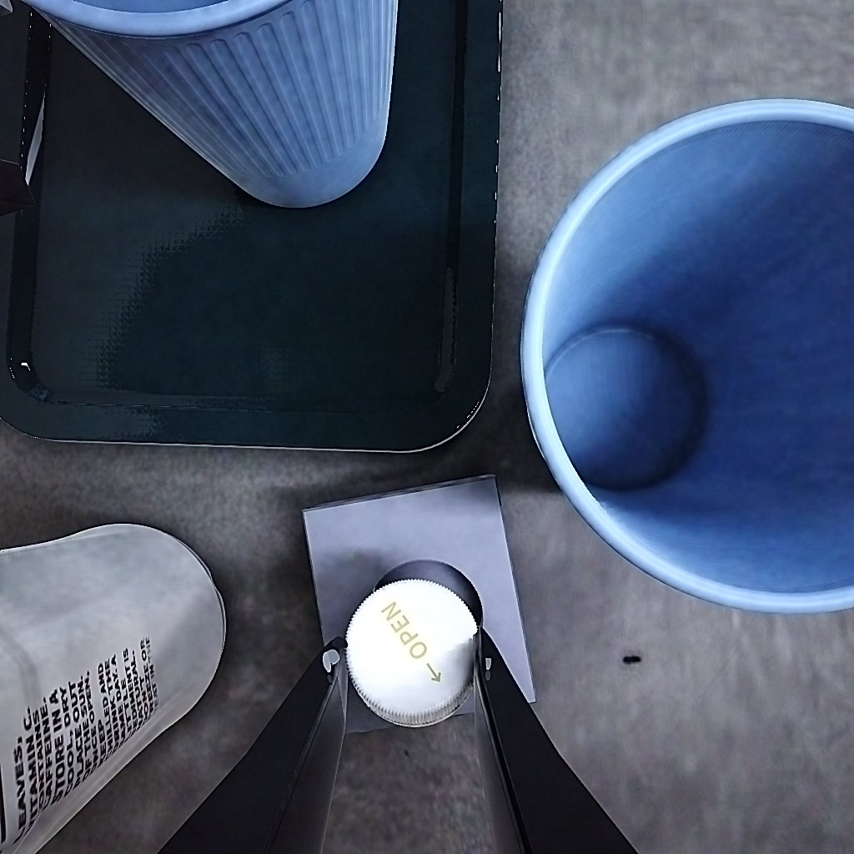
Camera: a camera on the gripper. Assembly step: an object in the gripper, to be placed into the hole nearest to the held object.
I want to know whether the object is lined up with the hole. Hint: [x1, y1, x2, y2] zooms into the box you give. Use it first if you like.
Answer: [310, 550, 560, 800]
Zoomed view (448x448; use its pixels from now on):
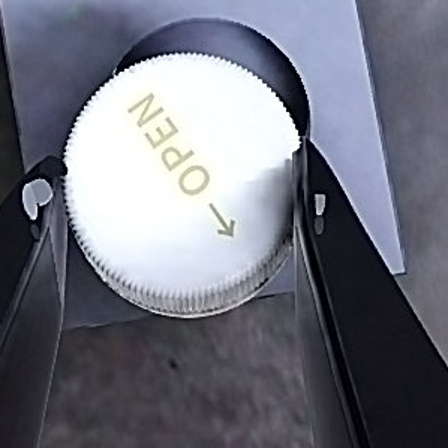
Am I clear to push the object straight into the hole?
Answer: No. Swing the object's rear end 28 degrees toward the bottom of the picture, pivoting on its leading end. Move the object 1 mm to the right and 5 mm toward the top of the picture. Then guide it straight in.
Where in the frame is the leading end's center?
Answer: (189, 196)
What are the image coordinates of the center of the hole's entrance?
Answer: (205, 123)
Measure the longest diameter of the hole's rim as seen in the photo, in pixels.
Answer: 213 px
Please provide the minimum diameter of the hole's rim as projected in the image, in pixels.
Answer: 208 px
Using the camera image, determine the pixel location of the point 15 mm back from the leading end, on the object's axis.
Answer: (181, 168)
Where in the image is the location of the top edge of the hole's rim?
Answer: (205, 17)
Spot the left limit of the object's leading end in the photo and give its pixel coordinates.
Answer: (77, 195)
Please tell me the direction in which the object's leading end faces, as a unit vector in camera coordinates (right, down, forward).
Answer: [0.05, 0.51, 0.86]
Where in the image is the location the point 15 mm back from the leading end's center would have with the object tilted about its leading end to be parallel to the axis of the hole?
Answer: (183, 231)
